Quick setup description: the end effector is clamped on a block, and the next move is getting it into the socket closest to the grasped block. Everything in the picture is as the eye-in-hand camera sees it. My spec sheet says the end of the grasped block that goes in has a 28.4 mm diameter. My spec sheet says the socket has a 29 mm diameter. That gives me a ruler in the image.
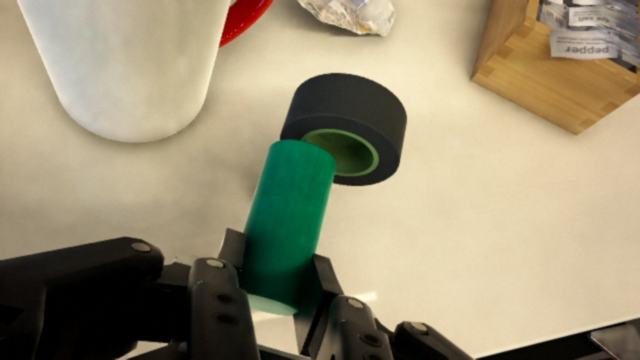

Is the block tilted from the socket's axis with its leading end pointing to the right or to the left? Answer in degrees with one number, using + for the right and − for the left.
-1
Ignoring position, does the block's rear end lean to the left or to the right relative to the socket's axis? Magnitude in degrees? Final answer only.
Right, 1 deg
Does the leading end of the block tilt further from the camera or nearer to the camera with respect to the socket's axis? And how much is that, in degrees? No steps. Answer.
Nearer, 4 deg
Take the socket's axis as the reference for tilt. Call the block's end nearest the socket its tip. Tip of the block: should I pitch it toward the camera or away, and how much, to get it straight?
Away, 4°
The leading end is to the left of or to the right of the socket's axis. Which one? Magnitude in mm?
Left, 14 mm
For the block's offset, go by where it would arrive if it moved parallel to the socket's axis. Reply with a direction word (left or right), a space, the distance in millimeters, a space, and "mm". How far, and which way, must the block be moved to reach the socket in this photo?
right 14 mm
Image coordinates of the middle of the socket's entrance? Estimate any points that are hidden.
[338, 154]
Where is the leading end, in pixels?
[302, 157]
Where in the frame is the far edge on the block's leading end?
[299, 172]
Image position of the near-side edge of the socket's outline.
[345, 134]
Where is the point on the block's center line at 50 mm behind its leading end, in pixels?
[269, 275]
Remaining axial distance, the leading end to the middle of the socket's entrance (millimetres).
5 mm
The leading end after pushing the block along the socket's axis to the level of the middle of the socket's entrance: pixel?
[305, 147]
